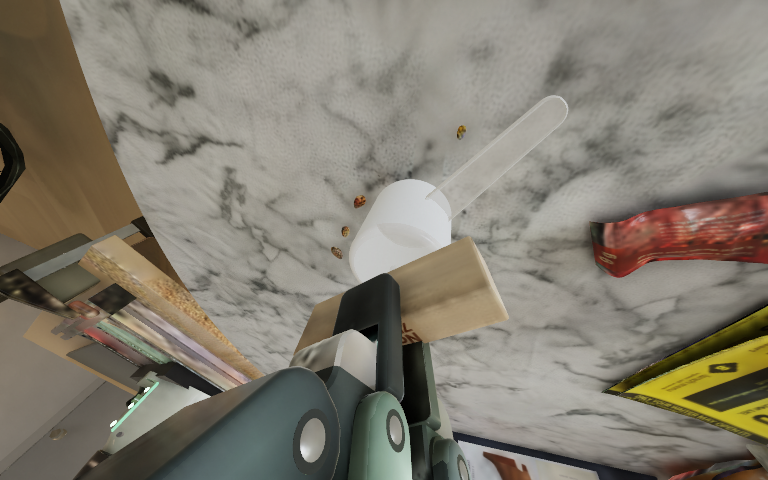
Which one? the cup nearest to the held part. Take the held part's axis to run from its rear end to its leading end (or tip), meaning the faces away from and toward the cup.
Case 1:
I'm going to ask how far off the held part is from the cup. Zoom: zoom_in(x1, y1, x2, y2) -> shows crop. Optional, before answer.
zoom_in(260, 160, 510, 410)
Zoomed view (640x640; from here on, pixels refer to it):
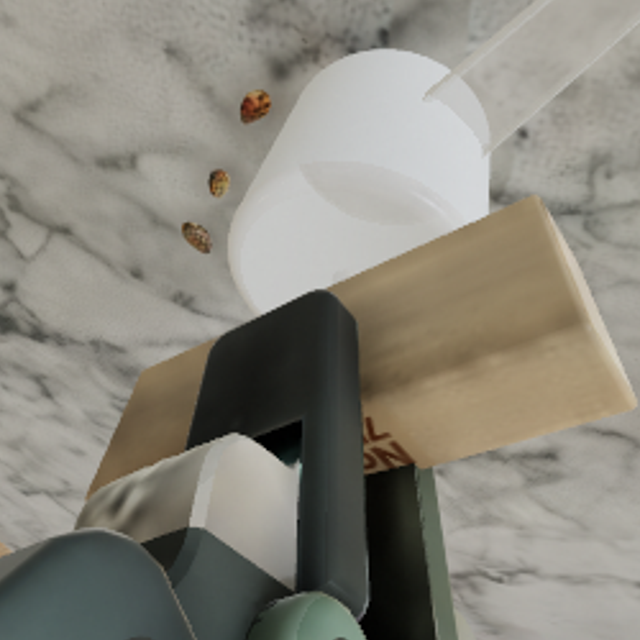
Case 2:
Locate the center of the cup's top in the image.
[347, 285]
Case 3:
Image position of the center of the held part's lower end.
[333, 322]
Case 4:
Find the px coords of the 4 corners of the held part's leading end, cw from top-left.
[140, 368], [537, 189], [578, 264], [192, 414]
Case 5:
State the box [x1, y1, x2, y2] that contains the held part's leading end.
[140, 189, 578, 414]
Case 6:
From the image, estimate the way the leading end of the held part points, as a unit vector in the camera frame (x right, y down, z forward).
[0.10, -0.55, 0.83]
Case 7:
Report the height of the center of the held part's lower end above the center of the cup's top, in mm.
6.1 mm
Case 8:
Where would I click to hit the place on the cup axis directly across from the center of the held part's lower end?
[339, 311]
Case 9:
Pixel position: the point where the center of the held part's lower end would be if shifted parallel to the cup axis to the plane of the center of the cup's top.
[340, 296]
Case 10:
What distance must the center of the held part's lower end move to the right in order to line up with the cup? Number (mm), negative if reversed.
+0.6
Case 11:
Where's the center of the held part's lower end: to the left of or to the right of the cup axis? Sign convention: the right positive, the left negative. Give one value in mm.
-0.6
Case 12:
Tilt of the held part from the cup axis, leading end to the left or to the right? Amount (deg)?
Left, 7.2°
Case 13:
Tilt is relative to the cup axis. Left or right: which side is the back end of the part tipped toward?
Right
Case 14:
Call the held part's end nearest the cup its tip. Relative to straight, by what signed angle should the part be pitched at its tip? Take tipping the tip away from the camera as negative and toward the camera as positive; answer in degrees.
+4.0°
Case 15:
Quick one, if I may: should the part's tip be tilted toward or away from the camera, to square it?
Toward
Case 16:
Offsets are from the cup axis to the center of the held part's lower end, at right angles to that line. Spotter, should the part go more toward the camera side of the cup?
Yes
